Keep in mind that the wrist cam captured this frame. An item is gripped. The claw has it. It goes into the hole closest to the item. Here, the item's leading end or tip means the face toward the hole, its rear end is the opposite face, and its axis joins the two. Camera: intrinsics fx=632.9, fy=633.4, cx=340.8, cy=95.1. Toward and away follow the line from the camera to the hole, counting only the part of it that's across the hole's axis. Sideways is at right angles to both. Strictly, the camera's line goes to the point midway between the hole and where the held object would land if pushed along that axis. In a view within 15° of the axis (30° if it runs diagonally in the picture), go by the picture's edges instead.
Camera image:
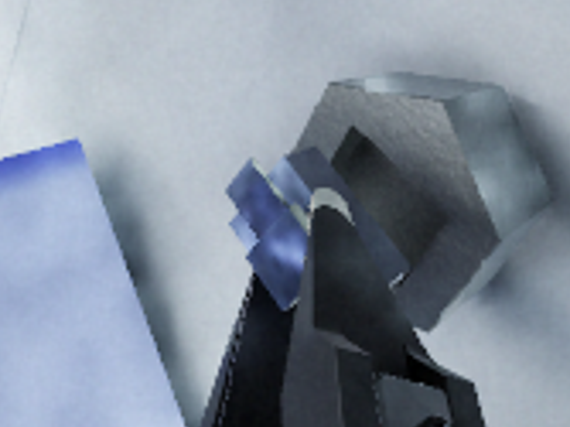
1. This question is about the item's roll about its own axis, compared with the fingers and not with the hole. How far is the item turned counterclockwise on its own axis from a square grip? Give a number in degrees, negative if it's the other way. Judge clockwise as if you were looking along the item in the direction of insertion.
0
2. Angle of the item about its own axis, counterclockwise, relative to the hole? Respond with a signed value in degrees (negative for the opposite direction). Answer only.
-9
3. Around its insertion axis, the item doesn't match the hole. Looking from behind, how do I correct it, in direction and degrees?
Counter-clockwise by 9°
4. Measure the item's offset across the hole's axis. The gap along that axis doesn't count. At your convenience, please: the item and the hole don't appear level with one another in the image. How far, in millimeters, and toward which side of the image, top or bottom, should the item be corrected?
Toward the top, 2 mm
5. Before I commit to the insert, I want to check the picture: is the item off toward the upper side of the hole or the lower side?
It's off toward the lower side in the picture.
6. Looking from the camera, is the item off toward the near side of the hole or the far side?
Near side
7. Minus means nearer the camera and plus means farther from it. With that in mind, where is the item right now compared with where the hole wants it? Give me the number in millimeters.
-2 mm
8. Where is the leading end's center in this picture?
[331, 236]
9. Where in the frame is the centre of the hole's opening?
[375, 204]
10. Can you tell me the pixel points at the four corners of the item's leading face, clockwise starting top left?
[316, 146], [412, 267], [346, 327], [262, 210]
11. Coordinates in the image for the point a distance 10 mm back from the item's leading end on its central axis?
[295, 255]
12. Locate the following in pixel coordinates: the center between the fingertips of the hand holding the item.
[298, 223]
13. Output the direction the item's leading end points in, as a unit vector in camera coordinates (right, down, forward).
[0.57, -0.12, 0.81]
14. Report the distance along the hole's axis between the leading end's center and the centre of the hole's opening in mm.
18 mm
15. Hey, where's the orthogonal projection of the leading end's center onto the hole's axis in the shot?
[318, 230]
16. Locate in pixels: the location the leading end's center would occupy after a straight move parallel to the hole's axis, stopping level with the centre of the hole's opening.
[387, 210]
